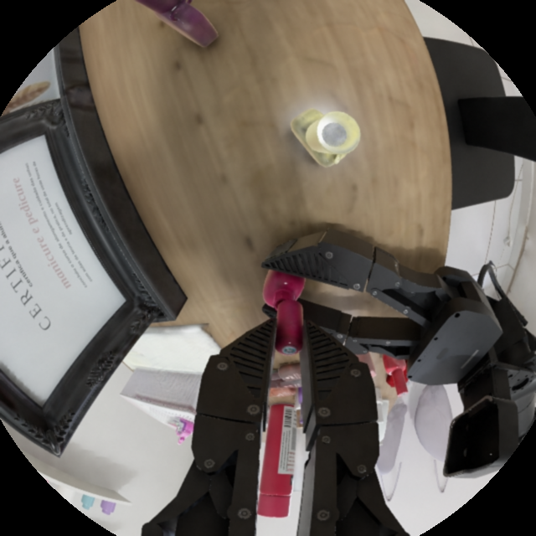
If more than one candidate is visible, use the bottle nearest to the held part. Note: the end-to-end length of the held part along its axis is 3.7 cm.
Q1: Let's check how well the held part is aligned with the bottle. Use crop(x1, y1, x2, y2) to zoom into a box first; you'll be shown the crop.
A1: crop(220, 260, 320, 360)
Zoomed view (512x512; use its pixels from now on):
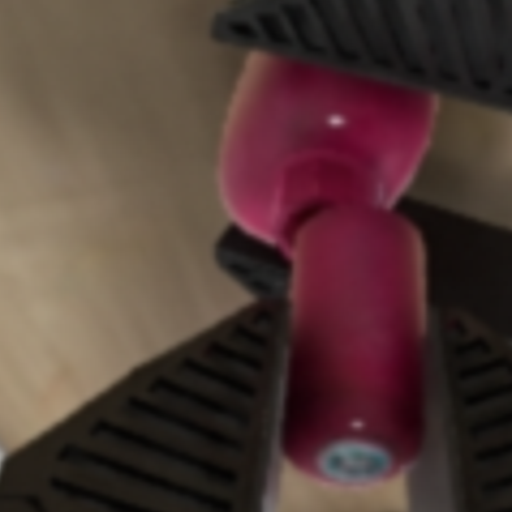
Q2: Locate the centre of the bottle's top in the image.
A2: (318, 233)
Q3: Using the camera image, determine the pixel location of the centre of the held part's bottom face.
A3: (358, 247)
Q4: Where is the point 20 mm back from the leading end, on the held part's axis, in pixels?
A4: (354, 356)
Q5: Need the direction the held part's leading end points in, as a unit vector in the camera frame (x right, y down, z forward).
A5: [0.10, -0.56, 0.82]
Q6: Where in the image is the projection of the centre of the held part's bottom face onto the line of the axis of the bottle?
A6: (317, 241)
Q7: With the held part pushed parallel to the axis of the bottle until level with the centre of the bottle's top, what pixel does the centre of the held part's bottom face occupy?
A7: (359, 239)
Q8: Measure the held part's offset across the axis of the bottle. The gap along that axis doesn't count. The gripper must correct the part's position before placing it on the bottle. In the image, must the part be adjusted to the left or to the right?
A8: To the left
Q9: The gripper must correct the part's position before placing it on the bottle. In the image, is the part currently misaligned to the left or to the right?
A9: To the right
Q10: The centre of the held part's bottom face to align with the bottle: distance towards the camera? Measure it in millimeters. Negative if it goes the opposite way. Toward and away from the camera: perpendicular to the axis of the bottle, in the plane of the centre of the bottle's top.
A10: +1
